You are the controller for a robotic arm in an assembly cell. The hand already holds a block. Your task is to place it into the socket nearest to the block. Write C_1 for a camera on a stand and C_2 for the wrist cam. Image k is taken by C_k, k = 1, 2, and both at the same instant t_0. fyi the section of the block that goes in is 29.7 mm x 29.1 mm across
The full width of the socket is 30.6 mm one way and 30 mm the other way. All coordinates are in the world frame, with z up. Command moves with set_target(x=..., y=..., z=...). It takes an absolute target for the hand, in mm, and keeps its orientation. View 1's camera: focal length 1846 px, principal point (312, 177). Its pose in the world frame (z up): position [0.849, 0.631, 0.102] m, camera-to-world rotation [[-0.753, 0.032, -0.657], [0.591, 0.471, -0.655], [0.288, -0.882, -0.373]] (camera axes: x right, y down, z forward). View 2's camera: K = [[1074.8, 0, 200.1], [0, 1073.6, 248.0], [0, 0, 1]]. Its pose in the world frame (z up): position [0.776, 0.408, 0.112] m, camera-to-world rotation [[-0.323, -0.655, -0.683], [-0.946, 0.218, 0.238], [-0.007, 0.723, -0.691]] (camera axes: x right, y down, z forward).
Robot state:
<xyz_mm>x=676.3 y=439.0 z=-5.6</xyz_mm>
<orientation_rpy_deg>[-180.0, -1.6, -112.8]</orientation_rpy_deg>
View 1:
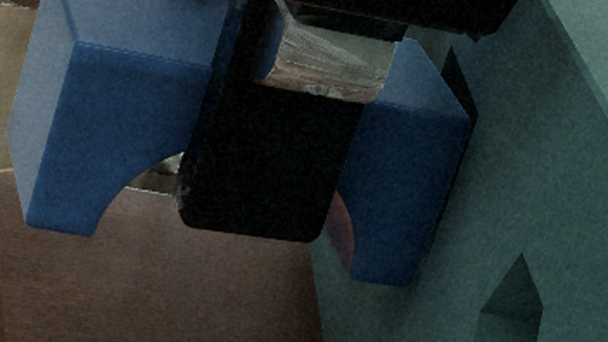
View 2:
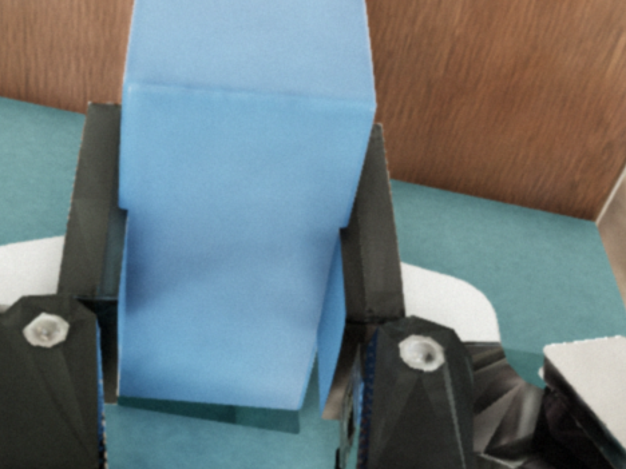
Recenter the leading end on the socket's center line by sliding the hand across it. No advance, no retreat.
set_target(x=676.1, y=438.7, z=-5.6)
